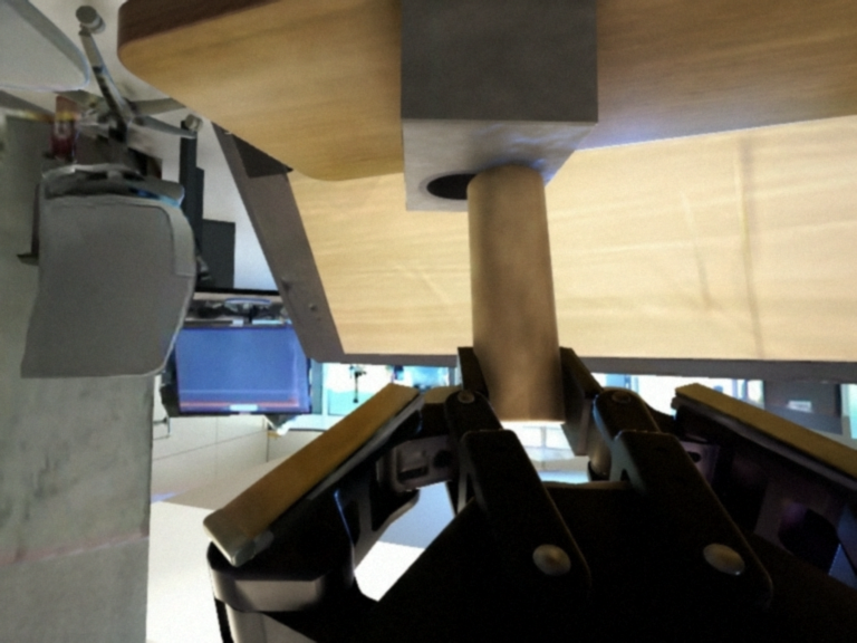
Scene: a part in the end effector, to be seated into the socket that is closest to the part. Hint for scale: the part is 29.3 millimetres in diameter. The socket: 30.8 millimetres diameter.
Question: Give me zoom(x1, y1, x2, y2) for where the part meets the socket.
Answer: zoom(350, 100, 760, 510)
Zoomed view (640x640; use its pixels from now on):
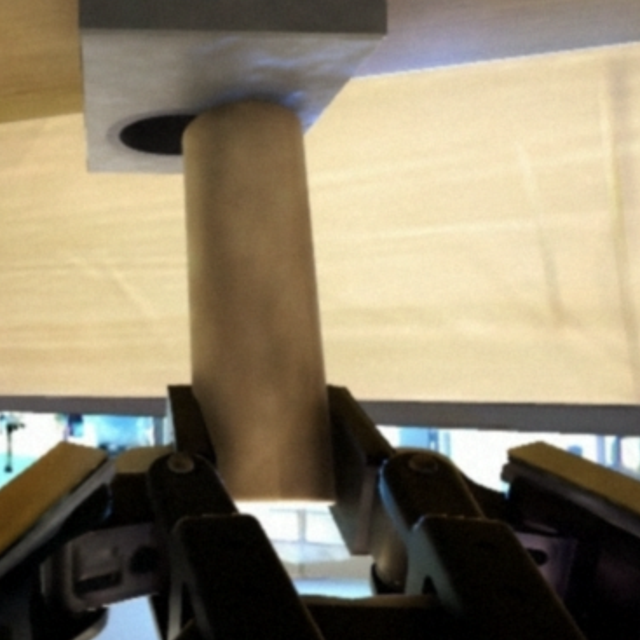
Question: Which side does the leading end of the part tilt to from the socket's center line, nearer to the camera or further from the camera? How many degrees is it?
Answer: 13° further
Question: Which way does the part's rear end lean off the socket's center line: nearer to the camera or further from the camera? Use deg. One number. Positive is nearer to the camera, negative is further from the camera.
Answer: 13
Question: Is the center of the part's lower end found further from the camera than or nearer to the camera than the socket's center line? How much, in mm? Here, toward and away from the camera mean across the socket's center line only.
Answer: 8.8 mm nearer
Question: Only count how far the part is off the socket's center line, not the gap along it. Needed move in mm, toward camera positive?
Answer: -8.8 mm
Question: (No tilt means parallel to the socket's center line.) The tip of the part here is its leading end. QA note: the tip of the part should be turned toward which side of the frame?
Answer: Right
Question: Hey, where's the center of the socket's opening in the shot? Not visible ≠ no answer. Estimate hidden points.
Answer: (177, 136)
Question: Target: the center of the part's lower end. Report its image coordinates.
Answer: (241, 134)
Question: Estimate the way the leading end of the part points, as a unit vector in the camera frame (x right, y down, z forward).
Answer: [-0.01, -0.96, 0.28]
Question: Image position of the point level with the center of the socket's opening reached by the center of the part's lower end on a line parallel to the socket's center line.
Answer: (241, 121)
